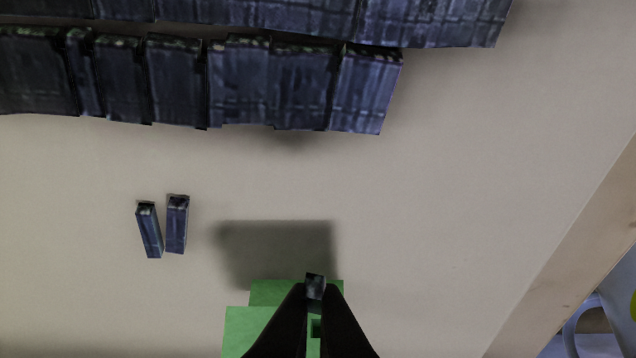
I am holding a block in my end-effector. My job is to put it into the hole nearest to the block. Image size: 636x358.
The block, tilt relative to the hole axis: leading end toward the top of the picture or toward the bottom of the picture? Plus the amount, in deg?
5° up

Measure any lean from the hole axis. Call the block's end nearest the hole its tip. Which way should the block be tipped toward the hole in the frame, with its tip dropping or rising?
dropping

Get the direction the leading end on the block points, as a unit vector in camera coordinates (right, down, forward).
[0.06, 0.39, 0.92]

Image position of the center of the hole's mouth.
(320, 328)

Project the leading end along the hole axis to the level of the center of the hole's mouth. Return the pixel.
(319, 327)

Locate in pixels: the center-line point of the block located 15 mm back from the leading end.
(310, 292)

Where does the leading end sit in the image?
(315, 303)

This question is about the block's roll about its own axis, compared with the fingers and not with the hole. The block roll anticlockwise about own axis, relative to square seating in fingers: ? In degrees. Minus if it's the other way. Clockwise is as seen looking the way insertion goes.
-10

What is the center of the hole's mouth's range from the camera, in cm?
15.1 cm

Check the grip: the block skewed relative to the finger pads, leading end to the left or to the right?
right

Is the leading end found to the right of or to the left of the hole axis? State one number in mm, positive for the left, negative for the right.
0.2

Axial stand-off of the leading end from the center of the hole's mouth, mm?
Hard to tell from nearly end-on: probably 23 to 39 mm. A side view would settle it.

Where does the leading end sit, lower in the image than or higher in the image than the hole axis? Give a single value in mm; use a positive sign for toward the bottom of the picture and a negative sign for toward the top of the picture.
-0.4

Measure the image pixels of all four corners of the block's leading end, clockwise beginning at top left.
(307, 291), (326, 295), (322, 315), (303, 311)

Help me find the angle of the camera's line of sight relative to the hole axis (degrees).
11
